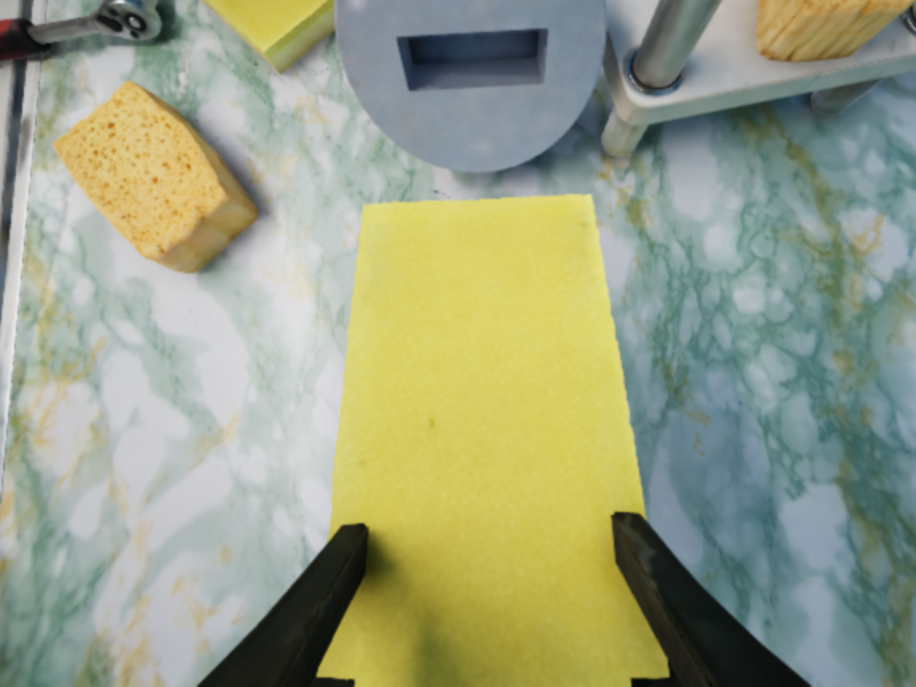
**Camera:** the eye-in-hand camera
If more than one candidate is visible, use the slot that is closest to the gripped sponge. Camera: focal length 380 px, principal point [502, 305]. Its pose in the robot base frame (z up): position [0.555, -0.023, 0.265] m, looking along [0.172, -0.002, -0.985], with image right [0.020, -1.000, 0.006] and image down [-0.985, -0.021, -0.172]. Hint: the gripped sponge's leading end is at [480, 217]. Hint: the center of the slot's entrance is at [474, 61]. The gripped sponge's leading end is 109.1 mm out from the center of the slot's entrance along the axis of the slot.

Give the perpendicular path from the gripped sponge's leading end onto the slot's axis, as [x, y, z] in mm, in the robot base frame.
[0.0, -0.6, -0.2]
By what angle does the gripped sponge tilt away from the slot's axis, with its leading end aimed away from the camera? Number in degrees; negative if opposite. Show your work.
If it were straight, the gripped sponge would be seen about 42° from end-on
It's seen about 57° from end-on
Its back end leans 57 - 42 = 15° away from the camera, so its leading end points towards the camera
So: -15
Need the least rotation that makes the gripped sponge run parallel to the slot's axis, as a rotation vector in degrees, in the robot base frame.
[-1, 15, 1]
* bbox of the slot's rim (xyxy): [395, 28, 548, 91]
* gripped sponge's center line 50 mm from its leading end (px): [485, 374]
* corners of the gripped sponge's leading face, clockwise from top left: [362, 201], [592, 192], [578, 231], [384, 239]
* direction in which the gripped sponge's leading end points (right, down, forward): [-0.05, -0.94, 0.34]
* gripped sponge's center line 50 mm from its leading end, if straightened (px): [486, 359]
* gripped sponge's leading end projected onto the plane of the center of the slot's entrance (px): [473, 61]
